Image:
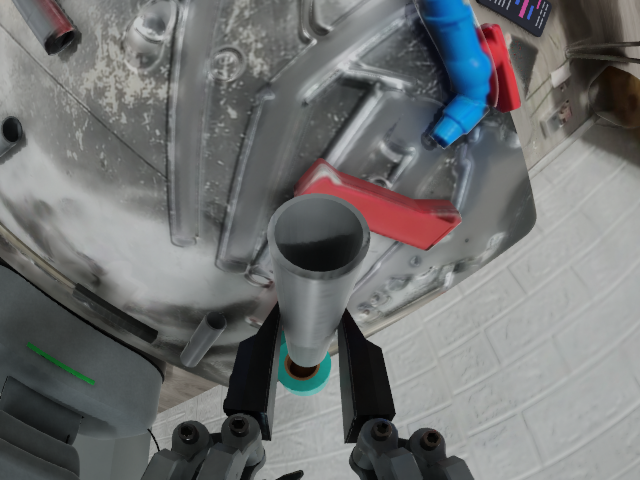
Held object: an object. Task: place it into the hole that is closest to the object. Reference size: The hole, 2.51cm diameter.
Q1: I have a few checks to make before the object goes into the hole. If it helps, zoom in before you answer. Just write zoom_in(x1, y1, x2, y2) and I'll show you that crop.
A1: zoom_in(230, 270, 380, 420)
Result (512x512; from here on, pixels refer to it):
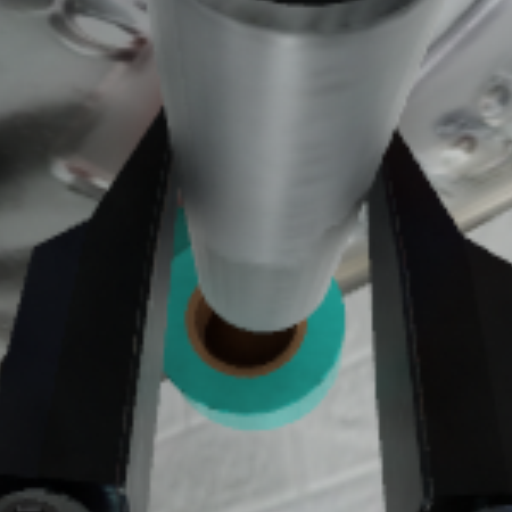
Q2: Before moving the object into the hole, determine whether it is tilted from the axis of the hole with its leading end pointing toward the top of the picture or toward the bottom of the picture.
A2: up
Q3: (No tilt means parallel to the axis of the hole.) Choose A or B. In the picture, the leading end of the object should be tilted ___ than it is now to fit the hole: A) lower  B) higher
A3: A
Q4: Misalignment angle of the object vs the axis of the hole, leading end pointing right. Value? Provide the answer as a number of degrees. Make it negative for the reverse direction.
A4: -4
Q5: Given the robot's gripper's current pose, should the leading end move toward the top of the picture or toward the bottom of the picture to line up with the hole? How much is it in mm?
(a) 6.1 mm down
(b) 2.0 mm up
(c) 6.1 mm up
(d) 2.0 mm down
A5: c
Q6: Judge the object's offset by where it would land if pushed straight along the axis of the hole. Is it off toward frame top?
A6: No
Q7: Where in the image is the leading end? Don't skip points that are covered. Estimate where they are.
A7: (263,267)
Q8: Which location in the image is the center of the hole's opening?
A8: (246,318)
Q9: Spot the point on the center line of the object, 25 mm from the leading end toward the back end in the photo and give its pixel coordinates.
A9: (267,233)
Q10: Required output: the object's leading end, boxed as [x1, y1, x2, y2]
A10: [196, 203, 330, 332]
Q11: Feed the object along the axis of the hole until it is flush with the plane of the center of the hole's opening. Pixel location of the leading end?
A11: (276,342)
